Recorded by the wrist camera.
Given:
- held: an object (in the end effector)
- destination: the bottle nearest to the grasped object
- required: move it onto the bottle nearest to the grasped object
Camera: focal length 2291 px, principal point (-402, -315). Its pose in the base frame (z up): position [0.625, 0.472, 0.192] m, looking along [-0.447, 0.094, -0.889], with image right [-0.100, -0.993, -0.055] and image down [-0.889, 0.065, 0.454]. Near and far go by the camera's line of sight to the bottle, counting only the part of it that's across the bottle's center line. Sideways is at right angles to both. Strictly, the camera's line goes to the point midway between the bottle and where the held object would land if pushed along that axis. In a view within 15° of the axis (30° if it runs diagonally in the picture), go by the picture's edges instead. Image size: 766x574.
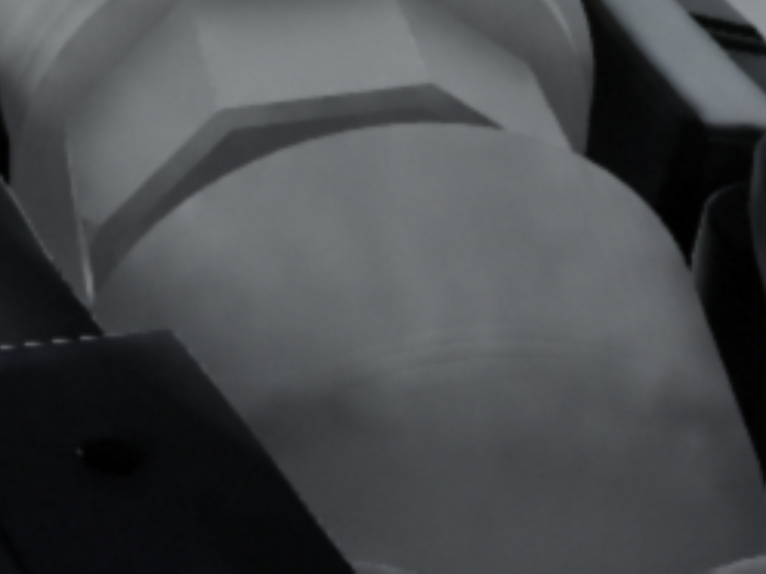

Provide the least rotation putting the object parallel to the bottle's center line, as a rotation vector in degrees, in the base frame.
[-1, -1, 0]
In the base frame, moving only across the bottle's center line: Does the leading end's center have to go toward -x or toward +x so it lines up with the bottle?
+x
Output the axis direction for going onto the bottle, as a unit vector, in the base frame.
[0.00, 0.00, -1.00]
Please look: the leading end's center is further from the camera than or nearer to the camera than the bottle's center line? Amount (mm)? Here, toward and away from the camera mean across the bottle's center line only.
2.4 mm further
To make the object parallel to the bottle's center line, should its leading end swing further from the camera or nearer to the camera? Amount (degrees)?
0.5° nearer
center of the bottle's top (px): (340, 288)
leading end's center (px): (377, 383)
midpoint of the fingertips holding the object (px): (186, 19)
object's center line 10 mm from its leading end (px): (433, 528)
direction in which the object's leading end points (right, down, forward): [0.03, -0.44, 0.90]
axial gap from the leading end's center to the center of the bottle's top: 4.9 mm
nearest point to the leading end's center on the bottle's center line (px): (361, 352)
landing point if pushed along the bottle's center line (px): (355, 319)
